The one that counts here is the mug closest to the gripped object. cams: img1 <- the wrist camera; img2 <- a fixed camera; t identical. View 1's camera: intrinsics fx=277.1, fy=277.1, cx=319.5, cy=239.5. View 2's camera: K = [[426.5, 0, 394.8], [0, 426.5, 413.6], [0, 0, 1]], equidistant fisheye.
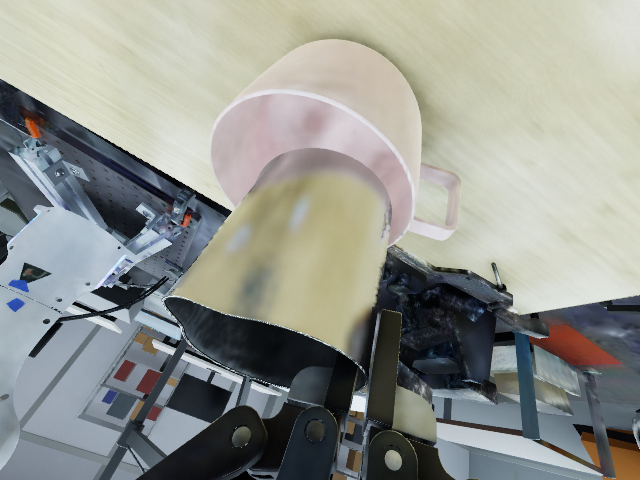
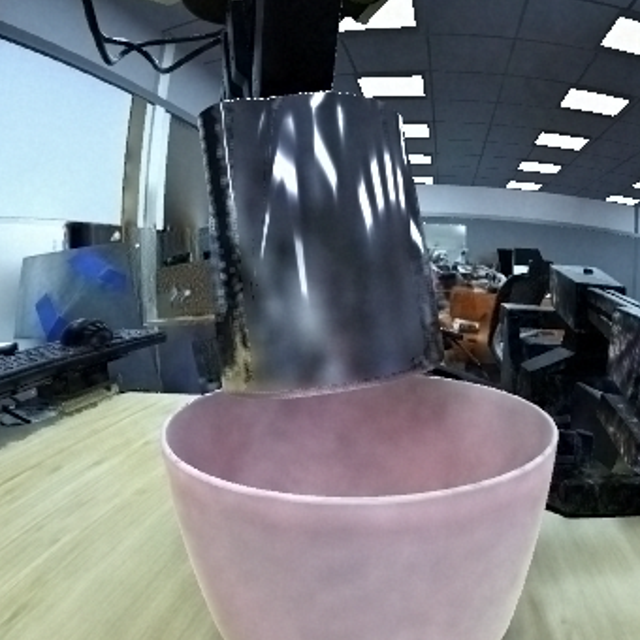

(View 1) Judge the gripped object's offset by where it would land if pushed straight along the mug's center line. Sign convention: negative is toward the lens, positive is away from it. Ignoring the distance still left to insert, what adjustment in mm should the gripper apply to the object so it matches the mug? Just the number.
9
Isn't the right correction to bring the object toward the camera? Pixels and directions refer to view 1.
No
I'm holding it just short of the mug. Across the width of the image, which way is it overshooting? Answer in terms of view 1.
To the right.
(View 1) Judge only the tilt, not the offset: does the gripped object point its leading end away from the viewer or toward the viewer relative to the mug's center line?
Away
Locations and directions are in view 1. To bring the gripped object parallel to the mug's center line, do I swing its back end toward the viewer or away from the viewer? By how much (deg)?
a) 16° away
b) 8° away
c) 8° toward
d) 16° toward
b
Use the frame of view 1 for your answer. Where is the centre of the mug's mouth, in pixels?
(306, 197)
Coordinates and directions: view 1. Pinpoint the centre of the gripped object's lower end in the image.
(322, 208)
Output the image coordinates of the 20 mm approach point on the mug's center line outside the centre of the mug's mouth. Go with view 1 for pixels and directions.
(293, 222)
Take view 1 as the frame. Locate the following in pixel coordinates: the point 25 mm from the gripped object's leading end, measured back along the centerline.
(311, 241)
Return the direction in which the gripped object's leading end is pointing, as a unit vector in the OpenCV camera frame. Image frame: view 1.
[0.21, -0.73, 0.65]
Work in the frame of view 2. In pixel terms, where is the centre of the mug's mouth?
(359, 410)
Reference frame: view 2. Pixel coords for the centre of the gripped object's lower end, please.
(333, 374)
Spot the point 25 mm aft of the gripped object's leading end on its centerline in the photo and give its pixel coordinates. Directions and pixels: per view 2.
(324, 301)
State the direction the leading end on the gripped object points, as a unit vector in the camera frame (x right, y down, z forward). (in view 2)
[0.12, 0.96, 0.25]
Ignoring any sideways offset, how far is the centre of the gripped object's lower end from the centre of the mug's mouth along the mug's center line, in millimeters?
10 mm
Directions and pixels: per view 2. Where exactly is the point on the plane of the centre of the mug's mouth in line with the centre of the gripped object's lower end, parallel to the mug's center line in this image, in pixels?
(334, 401)
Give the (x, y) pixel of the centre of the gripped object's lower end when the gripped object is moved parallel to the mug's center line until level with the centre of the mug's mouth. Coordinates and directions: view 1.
(327, 196)
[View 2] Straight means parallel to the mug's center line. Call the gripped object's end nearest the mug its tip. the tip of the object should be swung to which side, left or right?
left
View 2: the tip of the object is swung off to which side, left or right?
right
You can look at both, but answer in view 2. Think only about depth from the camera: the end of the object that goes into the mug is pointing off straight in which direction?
Toward the camera
